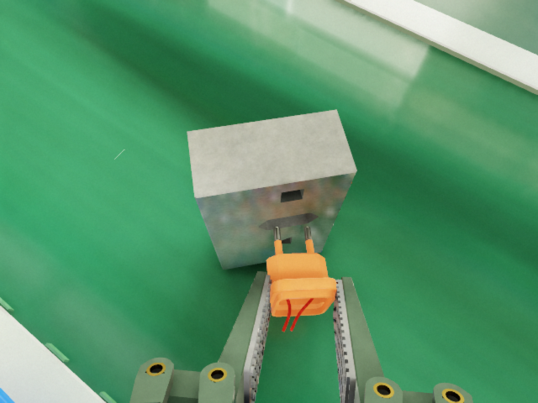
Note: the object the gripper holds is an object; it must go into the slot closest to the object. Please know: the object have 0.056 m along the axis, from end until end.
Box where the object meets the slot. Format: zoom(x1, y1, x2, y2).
zoom(200, 180, 360, 340)
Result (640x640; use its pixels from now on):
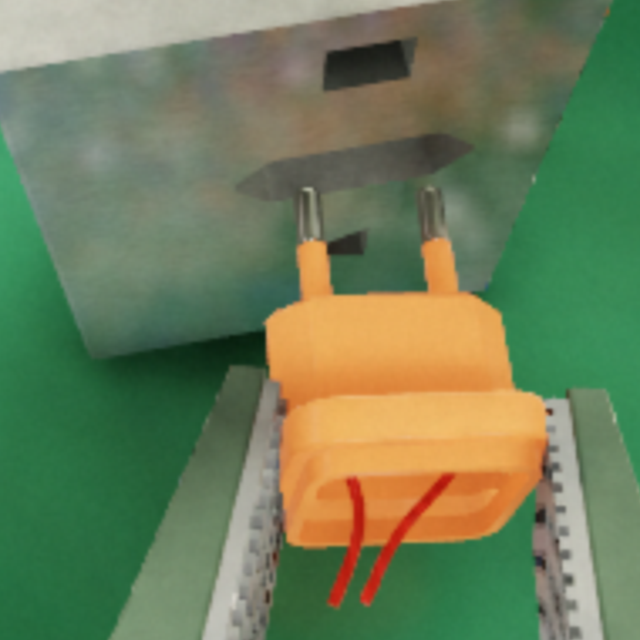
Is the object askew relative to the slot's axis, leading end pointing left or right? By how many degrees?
Right, 5°
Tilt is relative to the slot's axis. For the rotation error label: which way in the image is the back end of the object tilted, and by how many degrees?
Left, 5°
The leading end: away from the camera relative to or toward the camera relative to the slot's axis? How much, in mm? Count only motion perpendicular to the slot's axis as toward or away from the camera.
Away, 3.5 mm
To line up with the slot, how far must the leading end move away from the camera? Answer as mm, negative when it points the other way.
-3.5
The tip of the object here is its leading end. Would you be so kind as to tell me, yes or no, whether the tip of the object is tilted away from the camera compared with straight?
Yes
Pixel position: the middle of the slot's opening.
(354, 168)
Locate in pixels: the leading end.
(367, 190)
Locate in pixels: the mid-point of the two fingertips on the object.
(411, 469)
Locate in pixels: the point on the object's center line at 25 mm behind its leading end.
(388, 353)
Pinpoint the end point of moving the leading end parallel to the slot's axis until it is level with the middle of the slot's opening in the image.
(363, 175)
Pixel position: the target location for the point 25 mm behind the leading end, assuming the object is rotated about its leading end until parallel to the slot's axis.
(406, 359)
